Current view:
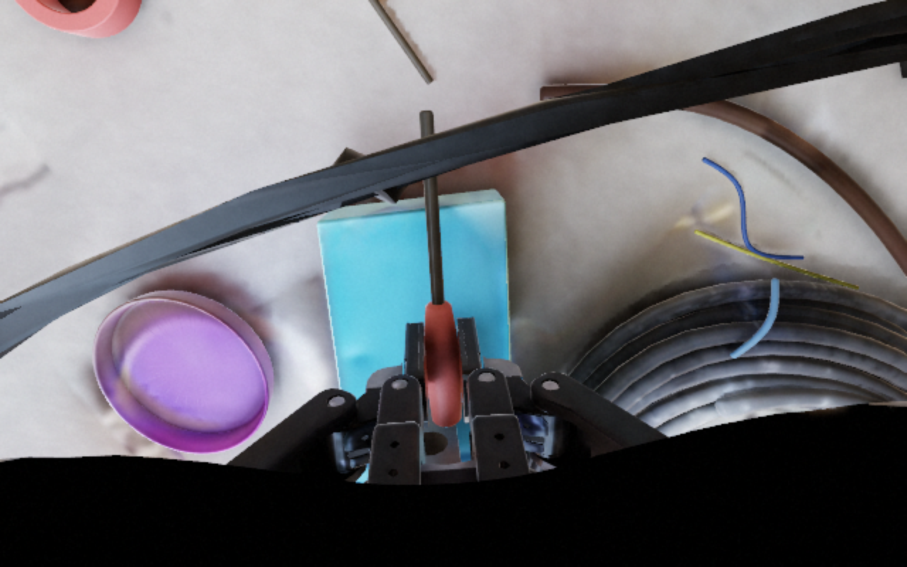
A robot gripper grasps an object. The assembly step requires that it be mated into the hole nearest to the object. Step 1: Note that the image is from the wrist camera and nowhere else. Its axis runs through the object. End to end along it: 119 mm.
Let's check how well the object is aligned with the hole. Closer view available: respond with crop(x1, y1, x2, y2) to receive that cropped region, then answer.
crop(370, 310, 550, 490)
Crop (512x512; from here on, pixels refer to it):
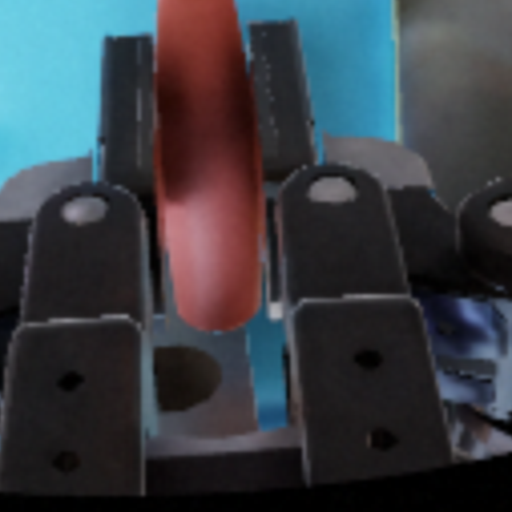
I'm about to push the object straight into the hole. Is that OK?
Not yet. Shift the object 8 mm left and 3 mm towards the camera. Then guide it straight in.
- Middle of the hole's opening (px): x=169, y=378
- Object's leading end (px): x=219, y=316
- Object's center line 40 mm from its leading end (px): x=201, y=56
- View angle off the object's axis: 56 degrees
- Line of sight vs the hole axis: 54 degrees
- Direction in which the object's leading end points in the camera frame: [0.06, 0.95, 0.31]
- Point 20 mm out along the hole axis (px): x=158, y=255
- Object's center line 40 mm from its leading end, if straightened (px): x=200, y=58
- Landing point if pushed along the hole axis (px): x=222, y=360
